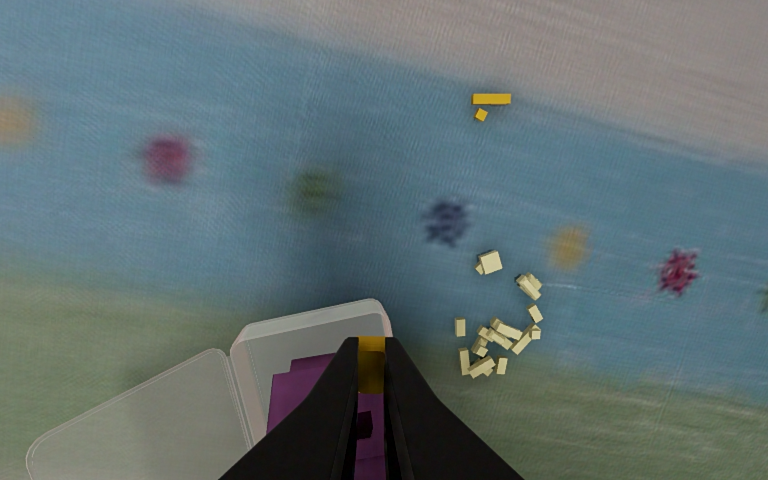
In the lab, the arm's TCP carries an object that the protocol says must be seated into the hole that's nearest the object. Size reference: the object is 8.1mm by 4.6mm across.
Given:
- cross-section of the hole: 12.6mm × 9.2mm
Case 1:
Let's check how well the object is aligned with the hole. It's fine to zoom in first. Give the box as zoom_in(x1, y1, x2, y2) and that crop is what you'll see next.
zoom_in(300, 300, 470, 470)
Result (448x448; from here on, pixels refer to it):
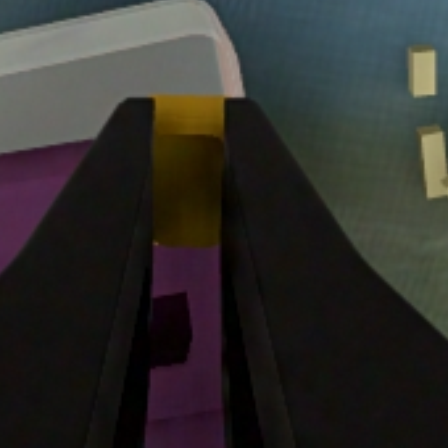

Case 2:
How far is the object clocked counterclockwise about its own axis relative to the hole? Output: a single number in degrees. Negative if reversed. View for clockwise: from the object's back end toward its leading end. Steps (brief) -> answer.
Across its leading end, its midline runs from [147, 233] to [227, 234]
Matched to the hole, that would run from [147, 237] to [227, 230]
So it's rolled about 8° clockwise
Final answer: -8

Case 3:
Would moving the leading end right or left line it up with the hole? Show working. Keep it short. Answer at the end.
Leading end at [187, 234], hole at [135, 334]
Gap along the axis ≈ 18.6 mm
Pushed straight in, it lands at [203, 353]
Its miss has a component of 64.4 px right
Scale that way ≈ 9.12 px/mm
Offset = 64.4 / 9.12 = 7.1 mm
Final answer: Left

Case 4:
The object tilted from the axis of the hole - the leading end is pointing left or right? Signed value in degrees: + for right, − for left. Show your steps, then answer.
Leading end at [187, 234]
10 mm back along its center line: [188, 160]
If it were straight, that would be at [178, 161]
The difference has a component of 10.8 px right
At about 10.32 px/mm, that's 10.8 / 10.32 = 1.0 mm
Its back end leans asin(1.0 / 10) = 6° that way, so its leading end points left
Final answer: -6

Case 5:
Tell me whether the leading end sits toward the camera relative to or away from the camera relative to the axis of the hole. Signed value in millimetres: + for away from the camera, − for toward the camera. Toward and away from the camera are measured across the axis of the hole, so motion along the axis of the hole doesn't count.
-4.1

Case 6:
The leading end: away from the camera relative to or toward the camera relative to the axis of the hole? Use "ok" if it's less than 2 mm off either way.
Toward
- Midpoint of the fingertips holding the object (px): [187, 146]
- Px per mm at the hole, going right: 9.0
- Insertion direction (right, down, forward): [0.08, 0.87, 0.49]
